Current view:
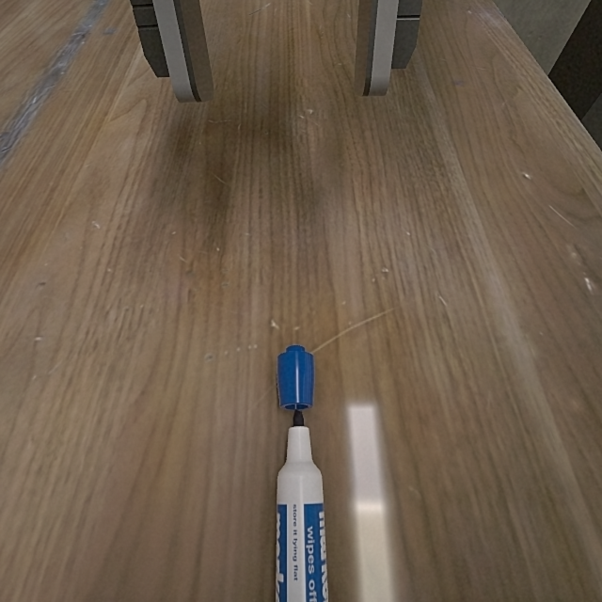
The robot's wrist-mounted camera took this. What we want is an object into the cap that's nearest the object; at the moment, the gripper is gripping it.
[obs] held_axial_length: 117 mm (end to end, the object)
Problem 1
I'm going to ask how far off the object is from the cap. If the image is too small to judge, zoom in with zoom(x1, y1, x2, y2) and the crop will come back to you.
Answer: zoom(230, 360, 350, 480)
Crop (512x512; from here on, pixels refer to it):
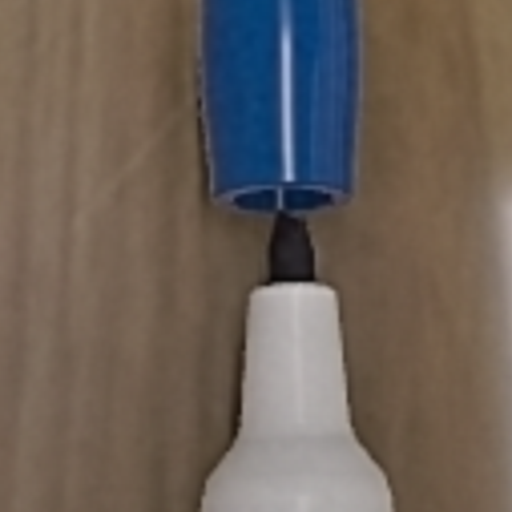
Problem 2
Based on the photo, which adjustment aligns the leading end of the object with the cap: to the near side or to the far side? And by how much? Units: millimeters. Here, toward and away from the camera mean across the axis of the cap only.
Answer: far side, 2 mm
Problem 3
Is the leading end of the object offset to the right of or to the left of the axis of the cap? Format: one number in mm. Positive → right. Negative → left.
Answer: 0
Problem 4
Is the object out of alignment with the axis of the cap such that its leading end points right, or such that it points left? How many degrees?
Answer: 0°
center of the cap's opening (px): (282, 200)
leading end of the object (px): (285, 204)
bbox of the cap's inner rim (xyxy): [233, 189, 333, 211]
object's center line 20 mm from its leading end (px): (289, 415)
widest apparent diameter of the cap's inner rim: 100 px
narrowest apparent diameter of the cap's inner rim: 22 px
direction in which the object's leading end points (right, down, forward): [-0.02, -0.87, 0.50]
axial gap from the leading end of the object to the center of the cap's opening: 1 mm
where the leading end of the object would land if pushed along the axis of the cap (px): (285, 196)
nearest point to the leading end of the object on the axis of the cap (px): (283, 208)
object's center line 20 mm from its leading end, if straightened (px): (289, 415)
